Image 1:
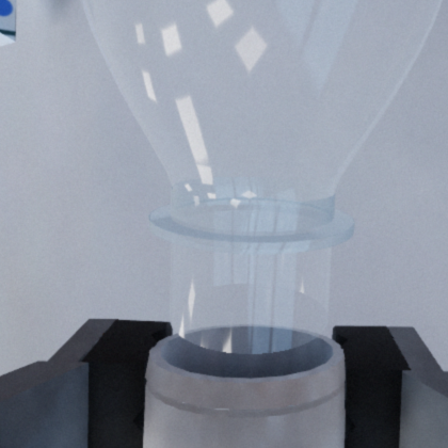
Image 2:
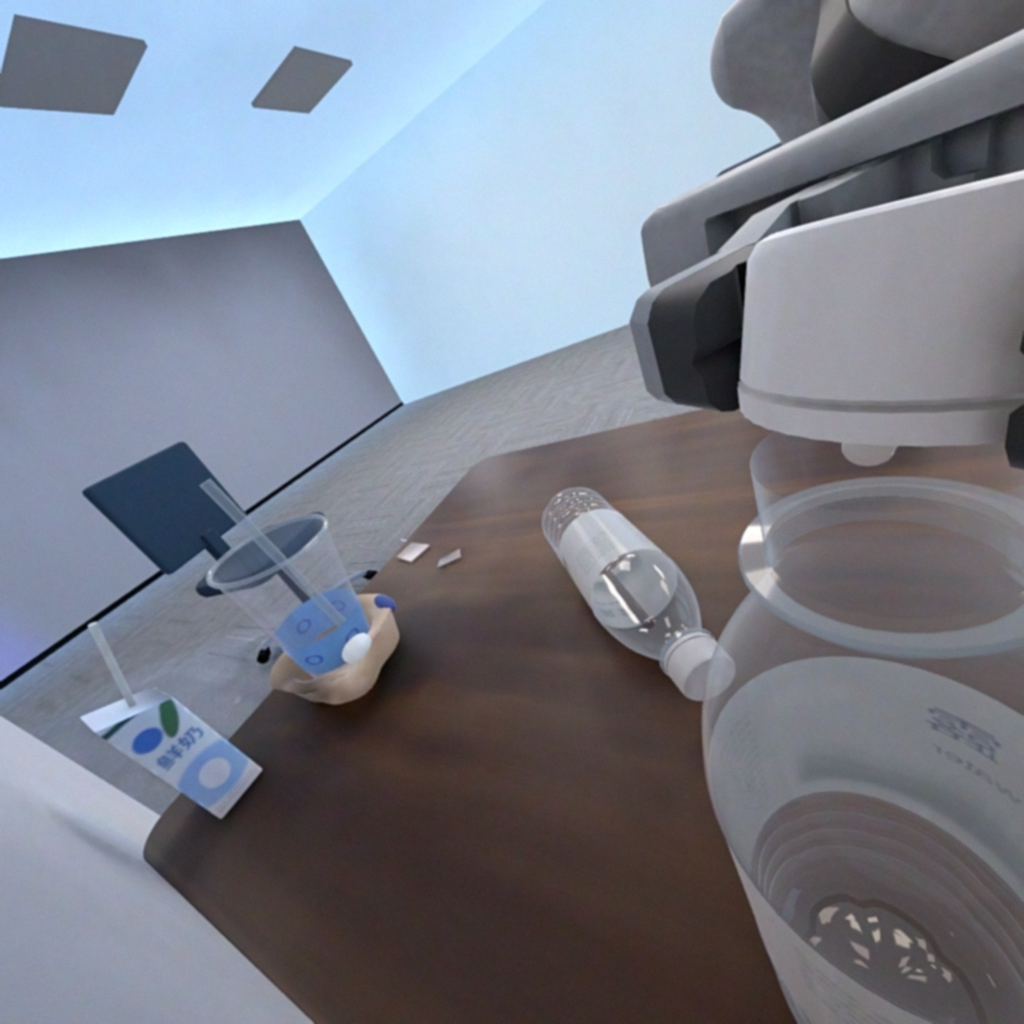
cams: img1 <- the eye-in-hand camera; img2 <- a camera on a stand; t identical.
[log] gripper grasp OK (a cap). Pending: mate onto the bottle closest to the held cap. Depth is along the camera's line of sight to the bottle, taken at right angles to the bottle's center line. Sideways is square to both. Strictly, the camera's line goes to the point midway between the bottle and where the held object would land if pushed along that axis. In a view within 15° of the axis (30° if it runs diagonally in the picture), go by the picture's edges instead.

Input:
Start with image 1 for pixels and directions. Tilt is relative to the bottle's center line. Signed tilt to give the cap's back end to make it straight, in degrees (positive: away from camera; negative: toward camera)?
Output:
+12.7°

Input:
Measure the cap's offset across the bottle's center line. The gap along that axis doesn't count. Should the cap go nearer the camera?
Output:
No

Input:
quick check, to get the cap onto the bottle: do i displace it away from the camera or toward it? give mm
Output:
away from the camera, 2.7 mm
